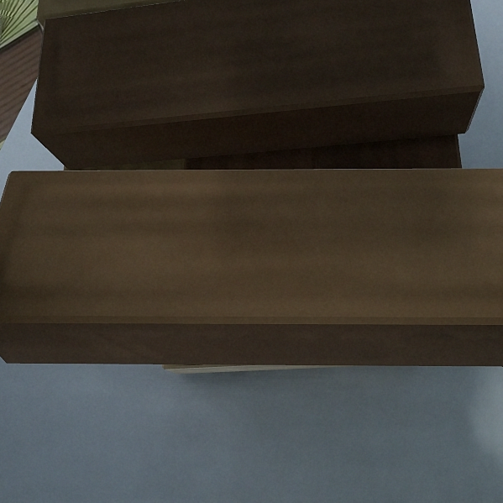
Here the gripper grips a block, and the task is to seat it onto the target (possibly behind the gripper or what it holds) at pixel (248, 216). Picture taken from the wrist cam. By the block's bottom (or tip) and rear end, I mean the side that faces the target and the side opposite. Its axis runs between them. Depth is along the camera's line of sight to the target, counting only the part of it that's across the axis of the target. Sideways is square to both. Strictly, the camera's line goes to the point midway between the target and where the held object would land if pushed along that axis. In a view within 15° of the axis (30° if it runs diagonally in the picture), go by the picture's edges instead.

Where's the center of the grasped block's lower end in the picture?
(261,290)
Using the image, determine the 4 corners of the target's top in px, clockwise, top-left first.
(182,157), (316,146), (322,281), (177,287)
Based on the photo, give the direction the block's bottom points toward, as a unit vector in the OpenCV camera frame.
[0.03, 0.56, 0.83]
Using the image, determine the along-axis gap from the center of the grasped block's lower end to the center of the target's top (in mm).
7.9 mm
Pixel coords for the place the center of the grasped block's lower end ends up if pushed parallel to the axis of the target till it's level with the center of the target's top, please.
(268,302)
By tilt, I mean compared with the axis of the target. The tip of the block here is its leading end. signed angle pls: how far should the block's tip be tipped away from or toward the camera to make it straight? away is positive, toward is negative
+10°
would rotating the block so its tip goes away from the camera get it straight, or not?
yes
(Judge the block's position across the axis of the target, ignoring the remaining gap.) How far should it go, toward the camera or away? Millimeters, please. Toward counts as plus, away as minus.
-14.0 mm
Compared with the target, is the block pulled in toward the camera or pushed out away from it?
Pulled in
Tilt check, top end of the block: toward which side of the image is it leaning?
Right
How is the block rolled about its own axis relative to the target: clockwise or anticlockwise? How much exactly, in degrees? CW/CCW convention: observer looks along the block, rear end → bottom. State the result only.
anticlockwise, 1°
